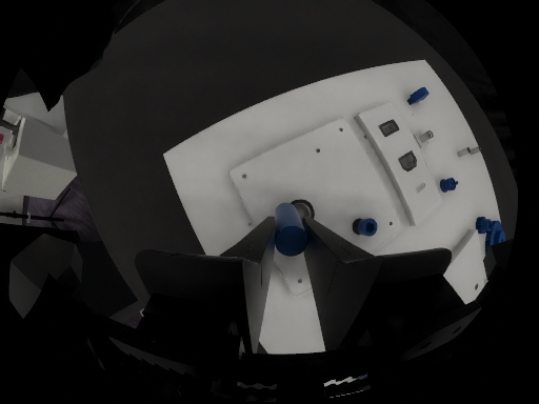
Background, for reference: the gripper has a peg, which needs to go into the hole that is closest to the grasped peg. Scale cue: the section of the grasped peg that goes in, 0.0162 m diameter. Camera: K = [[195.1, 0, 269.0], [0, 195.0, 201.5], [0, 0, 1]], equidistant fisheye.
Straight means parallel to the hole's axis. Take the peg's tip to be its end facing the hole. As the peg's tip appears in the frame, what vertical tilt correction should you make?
Tip tilted down
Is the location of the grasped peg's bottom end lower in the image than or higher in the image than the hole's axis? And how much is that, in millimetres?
0.6 mm higher
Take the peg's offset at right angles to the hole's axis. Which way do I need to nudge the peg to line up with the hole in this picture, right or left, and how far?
Right, 11.0 mm
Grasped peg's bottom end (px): (285, 213)
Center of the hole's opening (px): (300, 214)
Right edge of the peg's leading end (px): (296, 213)
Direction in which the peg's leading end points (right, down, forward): [0.02, -0.21, 0.98]
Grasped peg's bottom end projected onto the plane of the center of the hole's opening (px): (285, 213)
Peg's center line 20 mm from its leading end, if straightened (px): (288, 212)
